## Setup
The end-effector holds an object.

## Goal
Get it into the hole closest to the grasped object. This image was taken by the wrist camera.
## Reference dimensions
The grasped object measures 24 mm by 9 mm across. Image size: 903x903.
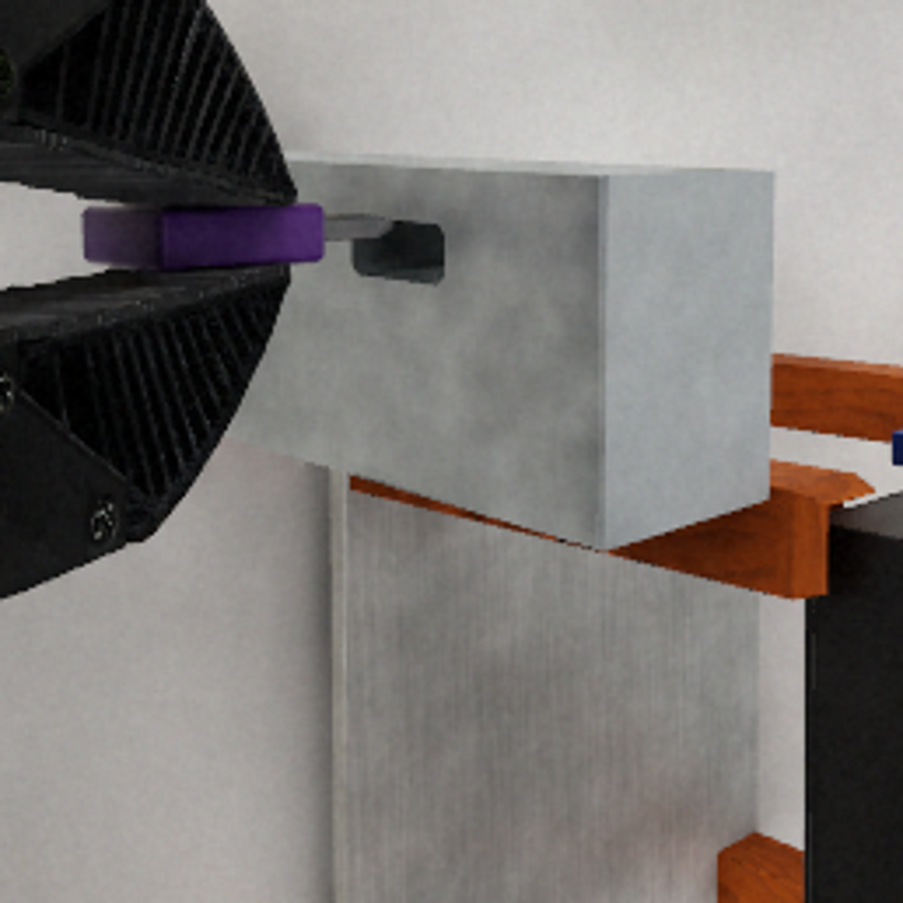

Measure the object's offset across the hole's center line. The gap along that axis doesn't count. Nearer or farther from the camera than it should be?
farther

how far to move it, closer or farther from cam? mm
closer, 3 mm

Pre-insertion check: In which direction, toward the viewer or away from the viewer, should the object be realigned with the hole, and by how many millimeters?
Toward the viewer, 3 mm

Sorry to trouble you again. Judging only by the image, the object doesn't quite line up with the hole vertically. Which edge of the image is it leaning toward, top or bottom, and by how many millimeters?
Top, 4 mm

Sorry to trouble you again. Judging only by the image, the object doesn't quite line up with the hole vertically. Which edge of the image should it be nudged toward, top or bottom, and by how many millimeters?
Bottom, 4 mm
